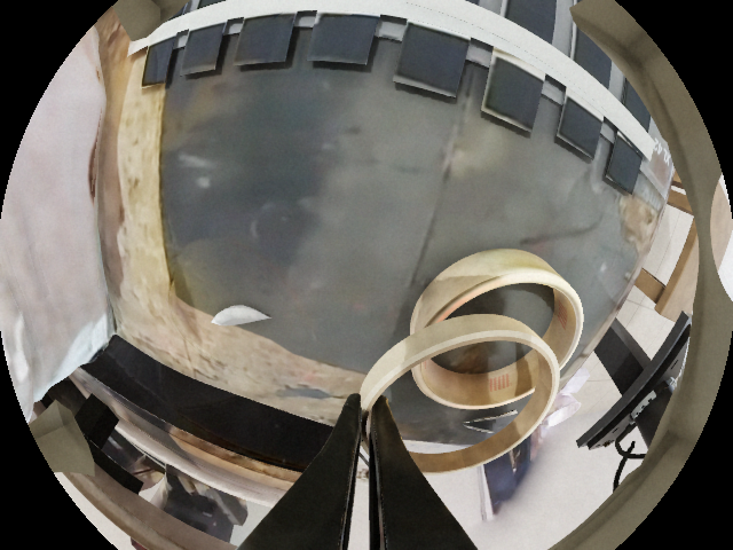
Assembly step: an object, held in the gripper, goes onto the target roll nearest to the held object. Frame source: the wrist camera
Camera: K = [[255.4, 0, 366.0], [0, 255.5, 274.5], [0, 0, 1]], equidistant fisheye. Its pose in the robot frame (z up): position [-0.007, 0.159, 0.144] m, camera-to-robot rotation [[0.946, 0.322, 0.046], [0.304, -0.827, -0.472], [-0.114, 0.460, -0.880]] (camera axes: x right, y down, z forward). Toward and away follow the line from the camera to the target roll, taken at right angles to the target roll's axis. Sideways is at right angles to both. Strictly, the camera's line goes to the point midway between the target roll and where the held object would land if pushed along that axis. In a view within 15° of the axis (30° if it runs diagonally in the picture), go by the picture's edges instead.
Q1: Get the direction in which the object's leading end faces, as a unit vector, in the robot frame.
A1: [-0.02, -0.20, -0.98]
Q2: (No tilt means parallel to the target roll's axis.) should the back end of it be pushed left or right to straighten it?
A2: left
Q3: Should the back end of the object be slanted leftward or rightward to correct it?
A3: It should be slanted leftward.
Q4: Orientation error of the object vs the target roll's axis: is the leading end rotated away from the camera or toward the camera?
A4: away
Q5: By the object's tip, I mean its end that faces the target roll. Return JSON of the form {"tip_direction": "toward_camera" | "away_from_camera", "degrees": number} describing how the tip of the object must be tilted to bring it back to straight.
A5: {"tip_direction": "toward_camera", "degrees": 7}
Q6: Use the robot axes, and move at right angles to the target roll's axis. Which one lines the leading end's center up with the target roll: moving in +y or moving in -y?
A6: +y
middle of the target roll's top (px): (504, 357)
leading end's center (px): (459, 403)
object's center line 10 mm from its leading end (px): (465, 419)
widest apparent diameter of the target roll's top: 184 px
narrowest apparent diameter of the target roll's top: 121 px
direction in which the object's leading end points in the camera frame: [0.03, -0.29, 0.96]
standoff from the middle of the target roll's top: 19 mm
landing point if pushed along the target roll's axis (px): (453, 371)
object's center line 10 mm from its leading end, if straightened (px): (461, 422)
